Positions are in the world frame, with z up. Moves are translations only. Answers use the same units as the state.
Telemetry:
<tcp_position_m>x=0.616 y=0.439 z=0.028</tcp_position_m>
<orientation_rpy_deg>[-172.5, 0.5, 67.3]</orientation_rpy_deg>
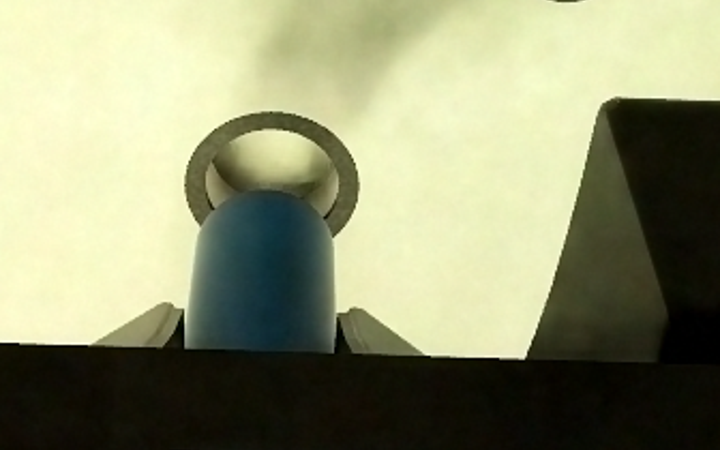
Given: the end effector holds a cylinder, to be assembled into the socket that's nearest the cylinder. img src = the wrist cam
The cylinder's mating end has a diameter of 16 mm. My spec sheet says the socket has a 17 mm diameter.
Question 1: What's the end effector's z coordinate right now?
0.028
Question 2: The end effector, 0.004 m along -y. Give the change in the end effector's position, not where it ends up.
x=0.000 y=-0.004 z=0.000
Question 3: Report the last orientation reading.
[-172.5, 0.5, 67.3]
